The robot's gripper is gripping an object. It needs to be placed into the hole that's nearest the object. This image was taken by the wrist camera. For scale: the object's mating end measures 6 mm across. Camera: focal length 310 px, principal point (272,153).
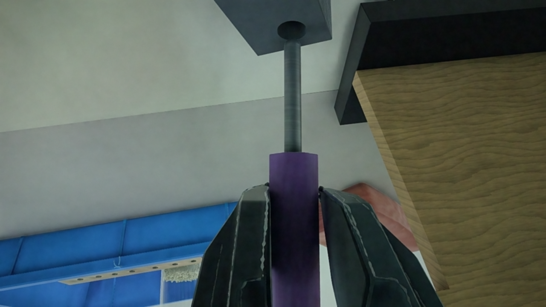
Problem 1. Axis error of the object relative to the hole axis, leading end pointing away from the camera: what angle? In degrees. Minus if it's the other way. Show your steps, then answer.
If it were straight, the object would be seen about 54° from end-on
It's seen about 62° from end-on
Its rear end leans 62 - 54 = 8° away from the camera, so its leading end points toward the camera
Answer: -8

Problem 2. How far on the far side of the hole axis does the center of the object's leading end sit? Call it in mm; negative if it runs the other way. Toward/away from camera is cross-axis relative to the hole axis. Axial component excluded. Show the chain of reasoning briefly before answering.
Leading end at (292,39), hole at (291,30)
Gap along the axis ≈ 3.2 mm
Pushed straight in, it lands at (292,31)
Its miss has a component of 0.6 px away from the camera
Scale that way ≈ 1.79 px/mm
Offset = 0.6 / 1.79 = 0.3 mm
Answer: 0.3
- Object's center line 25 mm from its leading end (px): (292,106)
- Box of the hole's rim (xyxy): [277, 20, 306, 40]
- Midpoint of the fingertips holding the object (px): (291,190)
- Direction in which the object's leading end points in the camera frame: [0.00, -0.99, 0.14]
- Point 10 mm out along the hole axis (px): (291,55)
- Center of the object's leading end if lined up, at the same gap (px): (291,38)
